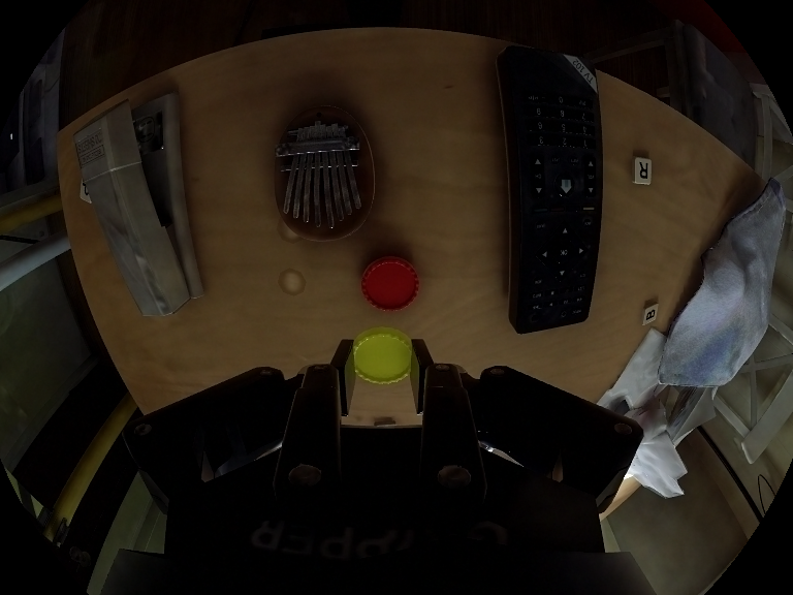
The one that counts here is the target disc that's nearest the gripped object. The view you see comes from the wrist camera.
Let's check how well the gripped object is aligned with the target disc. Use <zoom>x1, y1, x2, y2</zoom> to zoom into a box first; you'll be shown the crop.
<zoom>310, 220, 530, 440</zoom>
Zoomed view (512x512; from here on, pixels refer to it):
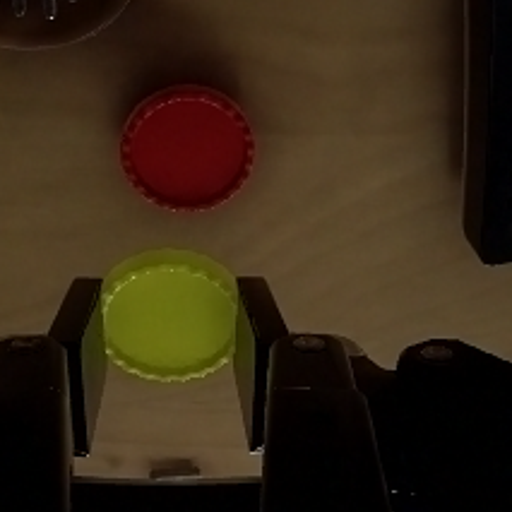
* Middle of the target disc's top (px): x=188, y=154
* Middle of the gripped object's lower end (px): x=170, y=309
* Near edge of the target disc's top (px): x=188, y=91
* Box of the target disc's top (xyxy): [122, 91, 254, 212]
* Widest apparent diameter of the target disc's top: 133 px
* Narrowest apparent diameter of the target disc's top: 119 px
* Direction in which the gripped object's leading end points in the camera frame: [-0.03, -0.46, 0.89]
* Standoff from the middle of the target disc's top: 32.5 mm
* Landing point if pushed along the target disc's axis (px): x=170, y=231
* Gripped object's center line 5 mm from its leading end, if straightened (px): x=169, y=323
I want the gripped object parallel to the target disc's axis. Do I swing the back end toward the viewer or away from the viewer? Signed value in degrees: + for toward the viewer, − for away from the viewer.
1
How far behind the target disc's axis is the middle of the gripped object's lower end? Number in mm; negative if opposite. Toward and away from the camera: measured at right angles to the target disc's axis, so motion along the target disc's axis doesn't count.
21.3
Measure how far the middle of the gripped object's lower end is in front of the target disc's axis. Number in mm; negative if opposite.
-21.3
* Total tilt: 1°
